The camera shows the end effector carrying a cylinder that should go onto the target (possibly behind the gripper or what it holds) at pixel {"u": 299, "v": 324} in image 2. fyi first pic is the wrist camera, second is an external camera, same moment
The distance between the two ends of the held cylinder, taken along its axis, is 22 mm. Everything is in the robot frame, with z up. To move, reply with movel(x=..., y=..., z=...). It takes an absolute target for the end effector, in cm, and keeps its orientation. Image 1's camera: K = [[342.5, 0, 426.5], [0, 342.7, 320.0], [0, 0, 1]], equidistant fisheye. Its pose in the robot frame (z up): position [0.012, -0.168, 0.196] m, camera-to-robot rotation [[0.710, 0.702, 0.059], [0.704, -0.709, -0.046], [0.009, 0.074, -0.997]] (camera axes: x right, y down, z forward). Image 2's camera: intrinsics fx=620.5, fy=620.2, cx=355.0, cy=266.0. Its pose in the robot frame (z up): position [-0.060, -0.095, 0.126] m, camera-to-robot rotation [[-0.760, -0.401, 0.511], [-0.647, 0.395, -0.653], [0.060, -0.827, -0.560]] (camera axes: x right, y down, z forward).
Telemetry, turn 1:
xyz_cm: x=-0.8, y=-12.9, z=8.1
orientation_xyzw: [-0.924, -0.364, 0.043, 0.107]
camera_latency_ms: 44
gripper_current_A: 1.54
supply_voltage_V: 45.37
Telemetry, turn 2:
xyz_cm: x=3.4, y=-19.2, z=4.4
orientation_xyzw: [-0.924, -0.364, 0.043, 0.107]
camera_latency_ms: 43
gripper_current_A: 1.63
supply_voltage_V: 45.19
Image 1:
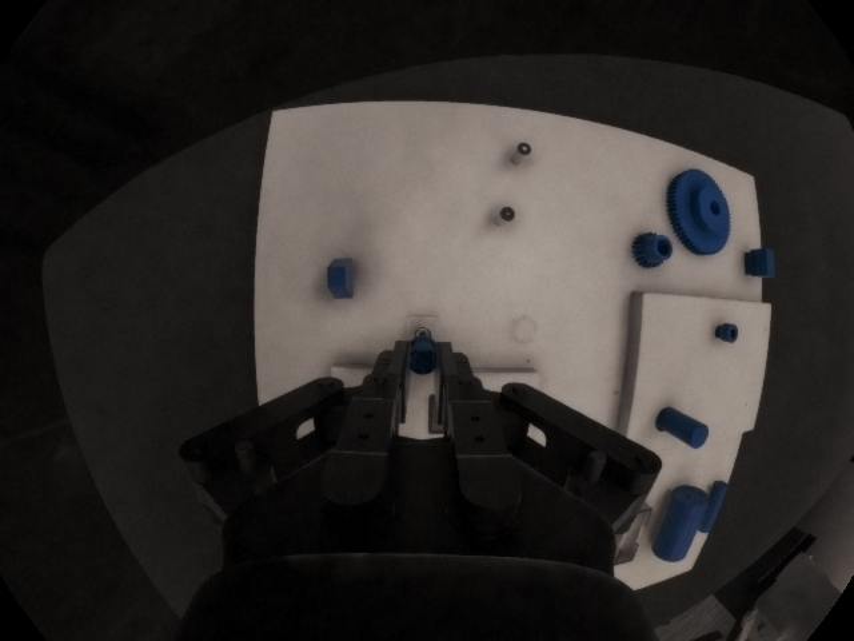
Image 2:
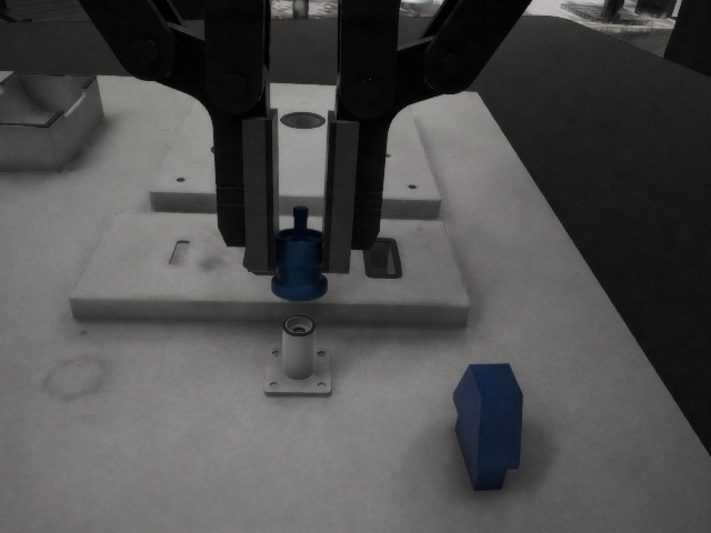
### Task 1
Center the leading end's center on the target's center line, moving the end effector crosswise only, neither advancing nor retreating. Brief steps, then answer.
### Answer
Now at x=3.4, y=-19.2, z=4.4
Move by x=-0.4, y=0.4, z=0.0
x: 3.4 - 0.4 = 3.0
y: -19.2 + 0.4 = -18.8
z: 4.4 + 0.0 = 4.4
=> movel(x=3.0, y=-18.8, z=4.4)
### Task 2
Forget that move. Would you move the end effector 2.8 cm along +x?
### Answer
movel(x=6.2, y=-19.2, z=4.4)
